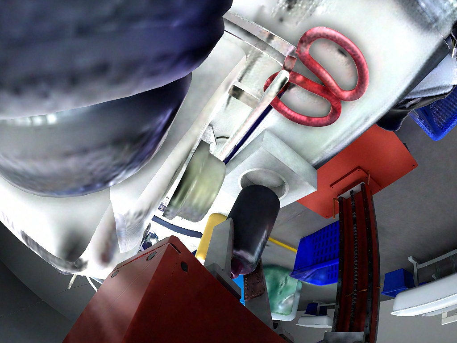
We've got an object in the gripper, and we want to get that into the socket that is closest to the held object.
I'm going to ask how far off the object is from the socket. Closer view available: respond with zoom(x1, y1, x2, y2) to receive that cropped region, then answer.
zoom(180, 150, 340, 310)
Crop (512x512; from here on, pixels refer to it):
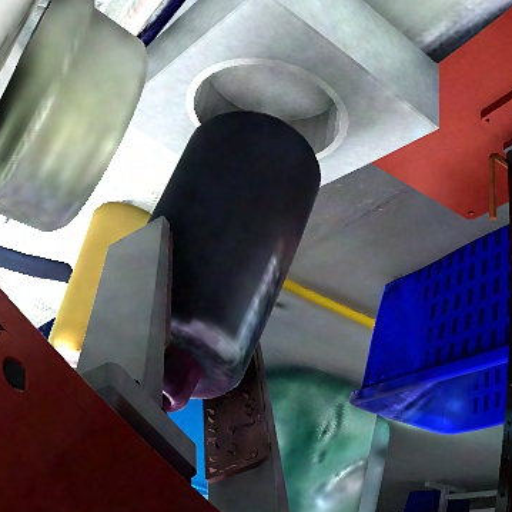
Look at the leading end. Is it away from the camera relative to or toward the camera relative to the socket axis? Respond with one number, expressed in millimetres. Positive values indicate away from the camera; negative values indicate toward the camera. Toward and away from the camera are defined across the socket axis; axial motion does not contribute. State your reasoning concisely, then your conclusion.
Leading end at (255, 162), socket at (266, 116)
Gap along the axis ≈ 18.3 mm
Pushed straight in, it lands at (263, 126)
Its miss has a component of 10.2 px away from the camera
Scale that way ≈ 1.53 px/mm
Offset = 10.2 / 1.53 = 6.7 mm
Answer: 6.7
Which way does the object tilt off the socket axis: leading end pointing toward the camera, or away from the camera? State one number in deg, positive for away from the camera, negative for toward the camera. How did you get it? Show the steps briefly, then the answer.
If it were straight, the object would be seen about 56° from end-on
It's seen about 43° from end-on
Its back end leans 56 - 43 = 13° toward the camera, so its leading end points away from the camera
Answer: 13
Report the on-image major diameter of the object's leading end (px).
131 px
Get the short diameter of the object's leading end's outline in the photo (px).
97 px
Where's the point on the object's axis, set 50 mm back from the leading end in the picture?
(215, 255)
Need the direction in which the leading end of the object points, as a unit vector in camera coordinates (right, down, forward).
[0.38, -0.52, 0.77]
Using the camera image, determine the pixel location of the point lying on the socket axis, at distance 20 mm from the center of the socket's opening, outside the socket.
(256, 156)
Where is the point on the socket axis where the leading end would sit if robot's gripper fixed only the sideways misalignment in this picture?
(257, 153)
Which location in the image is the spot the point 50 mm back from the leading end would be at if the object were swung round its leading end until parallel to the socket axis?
(227, 277)
